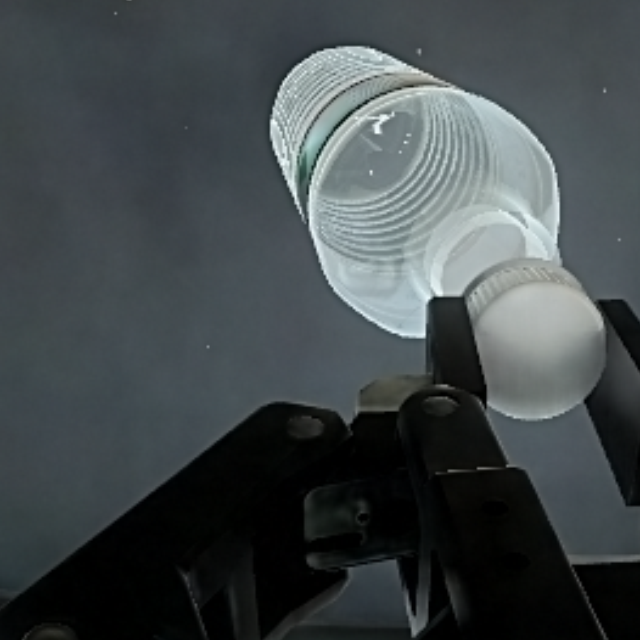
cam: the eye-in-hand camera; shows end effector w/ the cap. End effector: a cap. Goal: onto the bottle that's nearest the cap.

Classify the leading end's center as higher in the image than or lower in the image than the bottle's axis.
lower
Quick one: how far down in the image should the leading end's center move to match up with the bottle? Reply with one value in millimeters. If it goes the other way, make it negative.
-8.0
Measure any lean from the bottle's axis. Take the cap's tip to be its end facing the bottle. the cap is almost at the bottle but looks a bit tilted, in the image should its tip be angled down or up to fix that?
its tip should be angled up.
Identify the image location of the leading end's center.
(521, 327)
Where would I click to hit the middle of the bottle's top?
(496, 278)
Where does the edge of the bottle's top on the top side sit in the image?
(498, 221)
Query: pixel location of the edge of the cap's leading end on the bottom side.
(519, 395)
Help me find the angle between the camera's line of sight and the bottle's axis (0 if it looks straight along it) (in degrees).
26
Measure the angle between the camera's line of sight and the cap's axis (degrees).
19
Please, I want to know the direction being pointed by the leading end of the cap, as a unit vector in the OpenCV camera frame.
[-0.04, -0.14, 0.99]
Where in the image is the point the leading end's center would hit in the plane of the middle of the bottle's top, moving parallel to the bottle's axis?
(511, 315)
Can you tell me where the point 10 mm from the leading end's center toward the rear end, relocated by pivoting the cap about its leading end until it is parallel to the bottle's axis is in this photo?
(539, 347)
